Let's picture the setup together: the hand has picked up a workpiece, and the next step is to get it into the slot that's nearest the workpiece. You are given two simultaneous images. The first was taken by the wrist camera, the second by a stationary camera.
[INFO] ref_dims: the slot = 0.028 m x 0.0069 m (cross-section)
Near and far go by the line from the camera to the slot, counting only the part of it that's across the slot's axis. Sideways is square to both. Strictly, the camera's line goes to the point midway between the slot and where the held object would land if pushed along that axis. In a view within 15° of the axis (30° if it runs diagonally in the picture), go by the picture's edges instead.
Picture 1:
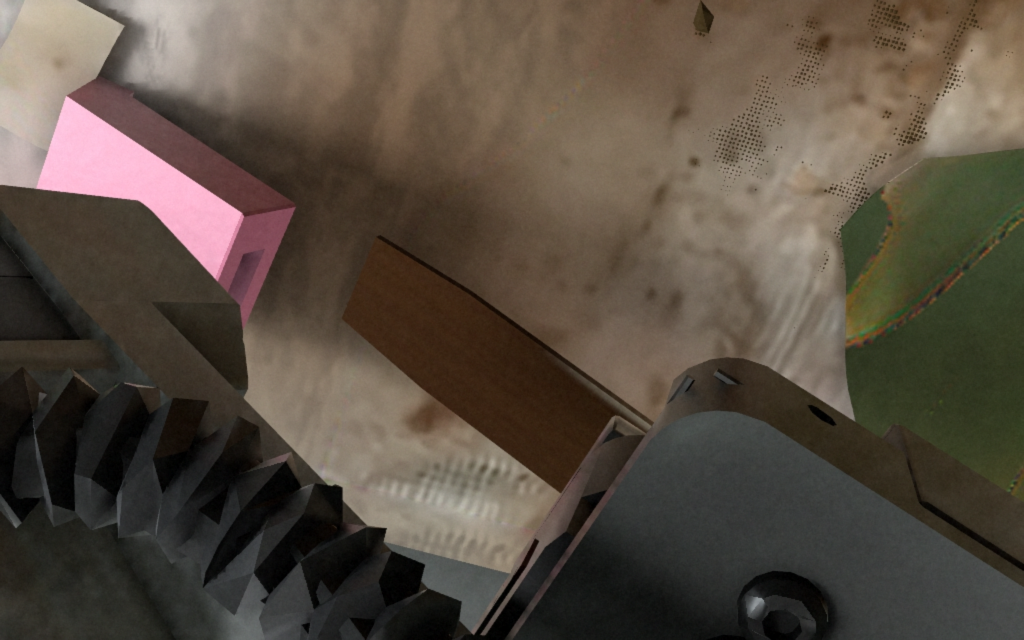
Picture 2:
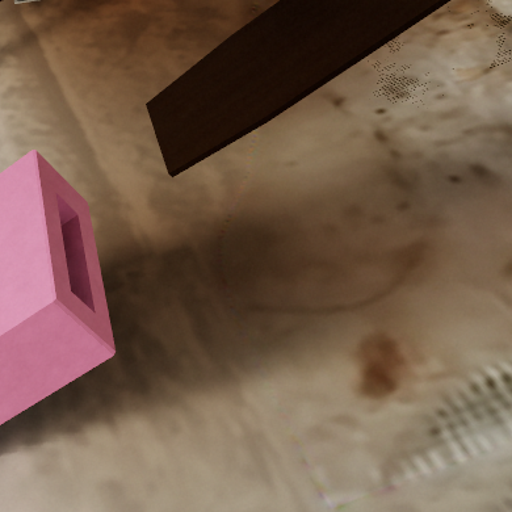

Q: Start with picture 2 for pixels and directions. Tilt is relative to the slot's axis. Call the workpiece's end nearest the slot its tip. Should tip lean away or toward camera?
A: toward

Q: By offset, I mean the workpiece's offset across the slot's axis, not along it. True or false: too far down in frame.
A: False

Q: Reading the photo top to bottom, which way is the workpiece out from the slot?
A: Toward the top

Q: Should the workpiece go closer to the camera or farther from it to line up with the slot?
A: Closer
